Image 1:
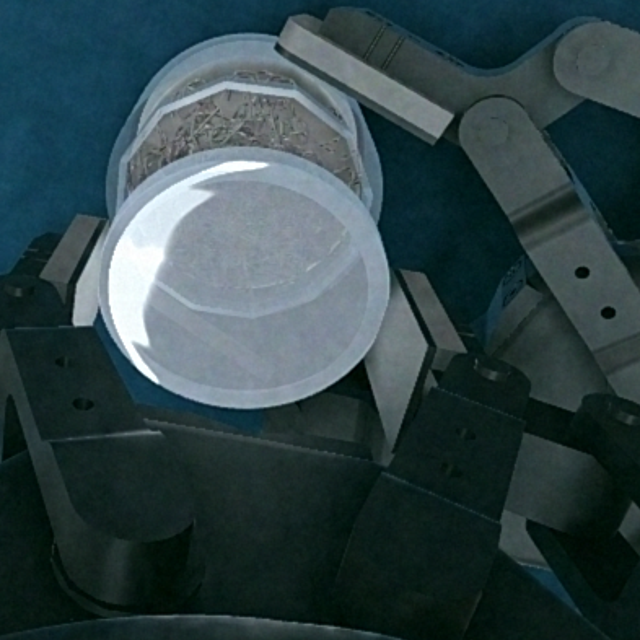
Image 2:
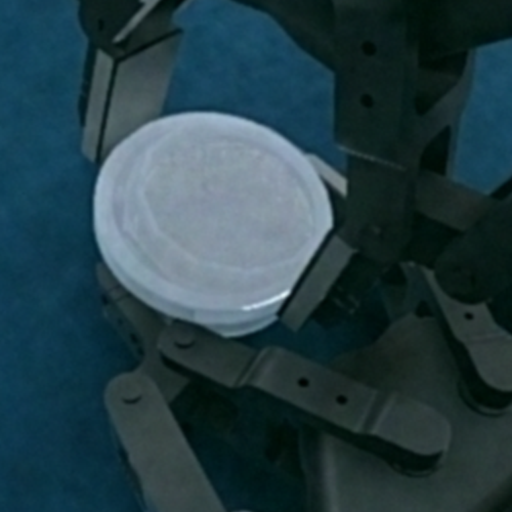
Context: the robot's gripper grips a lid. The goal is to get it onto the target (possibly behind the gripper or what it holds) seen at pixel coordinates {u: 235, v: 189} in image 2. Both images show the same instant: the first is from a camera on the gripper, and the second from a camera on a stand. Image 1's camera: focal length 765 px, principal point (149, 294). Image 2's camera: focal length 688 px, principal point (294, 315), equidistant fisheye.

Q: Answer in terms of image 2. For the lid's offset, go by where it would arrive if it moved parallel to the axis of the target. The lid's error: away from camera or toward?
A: Toward the camera.
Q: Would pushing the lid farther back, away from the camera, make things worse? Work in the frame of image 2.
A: No
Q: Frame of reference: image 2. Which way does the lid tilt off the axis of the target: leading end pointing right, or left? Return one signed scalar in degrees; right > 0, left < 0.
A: 0
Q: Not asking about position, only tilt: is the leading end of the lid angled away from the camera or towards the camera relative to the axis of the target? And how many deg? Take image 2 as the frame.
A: away, 1°
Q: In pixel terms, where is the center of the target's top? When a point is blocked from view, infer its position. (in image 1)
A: (240, 210)
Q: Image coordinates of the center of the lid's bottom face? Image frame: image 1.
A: (240, 279)
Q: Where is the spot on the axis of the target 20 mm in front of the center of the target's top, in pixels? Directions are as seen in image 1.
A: (236, 253)
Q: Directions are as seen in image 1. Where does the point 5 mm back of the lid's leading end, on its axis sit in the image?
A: (239, 291)
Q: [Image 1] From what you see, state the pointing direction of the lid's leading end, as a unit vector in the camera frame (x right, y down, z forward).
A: [0.13, -0.52, 0.84]
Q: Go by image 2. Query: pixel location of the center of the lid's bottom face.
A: (211, 217)
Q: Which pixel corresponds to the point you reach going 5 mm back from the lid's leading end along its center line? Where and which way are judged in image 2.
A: (215, 206)
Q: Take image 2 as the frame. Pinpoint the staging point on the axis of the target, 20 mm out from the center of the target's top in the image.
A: (251, 142)
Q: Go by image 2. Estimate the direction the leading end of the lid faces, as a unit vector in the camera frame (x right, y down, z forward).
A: [-0.26, 0.42, 0.87]
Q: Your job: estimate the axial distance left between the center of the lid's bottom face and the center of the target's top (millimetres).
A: 3.8 mm
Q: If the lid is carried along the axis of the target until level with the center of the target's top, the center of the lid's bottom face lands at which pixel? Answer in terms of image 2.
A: (209, 225)
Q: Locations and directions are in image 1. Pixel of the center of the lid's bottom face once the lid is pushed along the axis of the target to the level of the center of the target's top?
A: (240, 271)
